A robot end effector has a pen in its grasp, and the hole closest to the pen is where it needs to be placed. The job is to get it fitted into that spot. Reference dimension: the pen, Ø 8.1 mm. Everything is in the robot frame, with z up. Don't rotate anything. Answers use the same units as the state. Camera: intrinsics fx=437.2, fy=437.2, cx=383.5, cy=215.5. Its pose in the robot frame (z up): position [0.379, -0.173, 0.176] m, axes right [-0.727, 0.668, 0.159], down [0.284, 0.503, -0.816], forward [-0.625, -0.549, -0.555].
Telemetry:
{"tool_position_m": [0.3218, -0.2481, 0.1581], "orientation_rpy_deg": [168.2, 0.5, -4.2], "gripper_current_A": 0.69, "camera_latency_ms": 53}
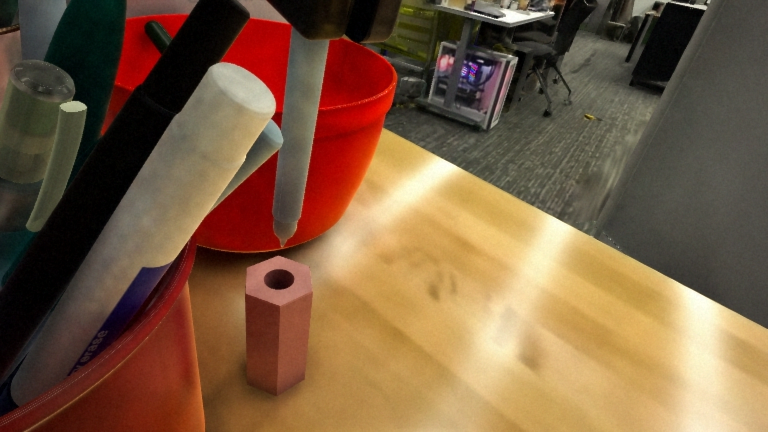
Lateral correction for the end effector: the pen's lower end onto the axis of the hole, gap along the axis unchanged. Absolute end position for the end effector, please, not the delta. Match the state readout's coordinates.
[0.3249, -0.2444, 0.1581]
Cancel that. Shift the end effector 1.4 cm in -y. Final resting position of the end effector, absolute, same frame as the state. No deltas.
[0.3218, -0.2621, 0.1581]
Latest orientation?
[168.2, 0.5, -4.2]
